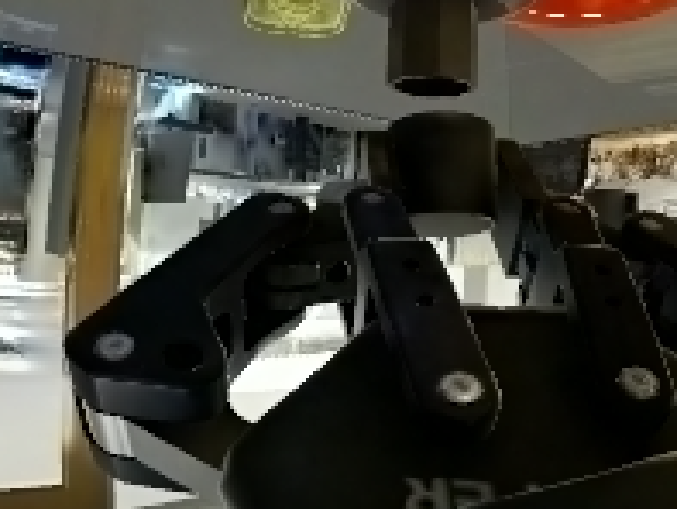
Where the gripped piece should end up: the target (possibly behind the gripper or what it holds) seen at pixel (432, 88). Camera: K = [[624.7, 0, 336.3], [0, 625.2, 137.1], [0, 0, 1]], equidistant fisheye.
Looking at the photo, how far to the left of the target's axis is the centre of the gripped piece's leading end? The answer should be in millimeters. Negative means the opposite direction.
-2.6
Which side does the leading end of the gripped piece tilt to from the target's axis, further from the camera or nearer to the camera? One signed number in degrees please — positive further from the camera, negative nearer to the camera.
+11
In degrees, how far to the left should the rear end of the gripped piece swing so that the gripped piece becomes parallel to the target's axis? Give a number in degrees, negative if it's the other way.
+2
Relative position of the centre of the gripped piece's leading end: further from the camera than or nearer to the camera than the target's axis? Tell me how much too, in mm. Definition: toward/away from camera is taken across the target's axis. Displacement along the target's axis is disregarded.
Unclear from this view: somewhere between 1.0 mm nearer and 14.0 mm further. A closer look or another angle would help.
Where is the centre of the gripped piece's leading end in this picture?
(440, 132)
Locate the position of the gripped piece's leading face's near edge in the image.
(441, 109)
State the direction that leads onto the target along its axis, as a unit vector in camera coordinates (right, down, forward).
[0.06, -0.98, 0.18]
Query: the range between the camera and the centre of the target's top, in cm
17.2 cm
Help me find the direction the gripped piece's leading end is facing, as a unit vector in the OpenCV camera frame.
[0.06, -0.93, 0.36]
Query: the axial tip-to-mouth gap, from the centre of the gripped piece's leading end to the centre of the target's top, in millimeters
11.8
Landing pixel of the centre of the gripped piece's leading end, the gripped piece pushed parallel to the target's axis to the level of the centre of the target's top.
(441, 90)
